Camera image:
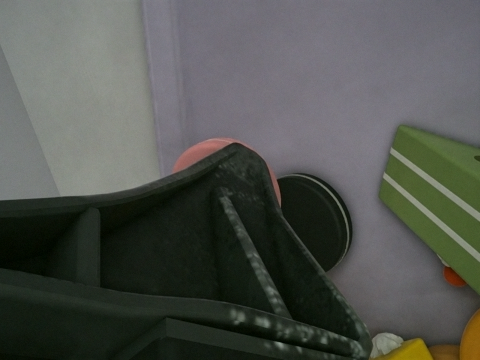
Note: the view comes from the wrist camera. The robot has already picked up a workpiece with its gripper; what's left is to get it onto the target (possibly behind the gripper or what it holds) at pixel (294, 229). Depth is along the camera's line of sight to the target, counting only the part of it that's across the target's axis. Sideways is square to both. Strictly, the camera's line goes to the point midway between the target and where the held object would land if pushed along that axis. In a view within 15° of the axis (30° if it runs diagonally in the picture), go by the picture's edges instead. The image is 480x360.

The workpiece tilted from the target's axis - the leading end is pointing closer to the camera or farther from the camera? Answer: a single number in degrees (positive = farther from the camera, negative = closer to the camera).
7
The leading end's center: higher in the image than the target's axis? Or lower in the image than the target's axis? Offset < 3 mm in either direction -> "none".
Higher
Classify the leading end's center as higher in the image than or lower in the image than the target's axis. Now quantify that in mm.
Higher, 25.9 mm
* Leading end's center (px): (231, 192)
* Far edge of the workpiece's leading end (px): (195, 214)
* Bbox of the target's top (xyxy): [253, 180, 341, 277]
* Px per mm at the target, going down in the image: 2.3
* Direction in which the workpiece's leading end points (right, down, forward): [0.50, -0.31, 0.81]
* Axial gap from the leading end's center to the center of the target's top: 31.8 mm
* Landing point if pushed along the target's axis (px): (278, 171)
